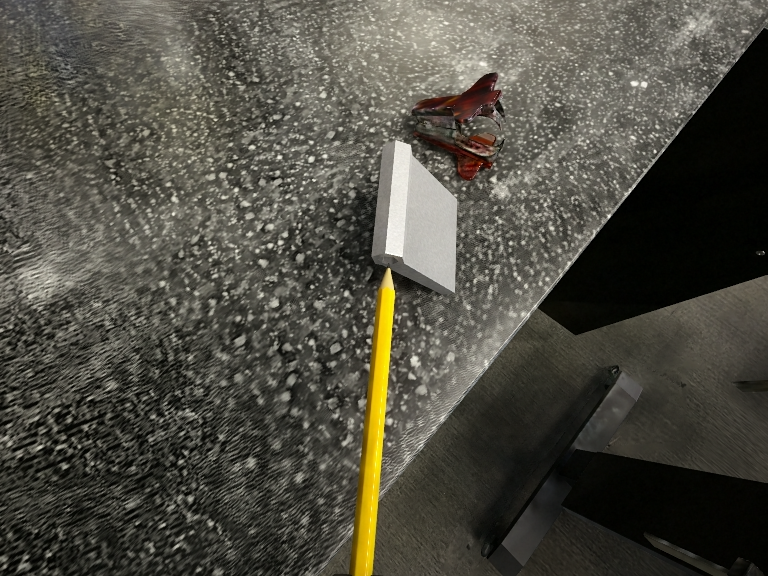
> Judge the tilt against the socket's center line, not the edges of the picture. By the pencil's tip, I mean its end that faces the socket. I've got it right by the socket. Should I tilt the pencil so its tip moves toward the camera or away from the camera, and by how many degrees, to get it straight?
Tip toward the camera, 4.9°

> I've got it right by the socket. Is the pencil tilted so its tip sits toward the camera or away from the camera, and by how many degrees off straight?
Tip away from the camera, 4.9°

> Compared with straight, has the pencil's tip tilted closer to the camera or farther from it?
Farther from the camera.
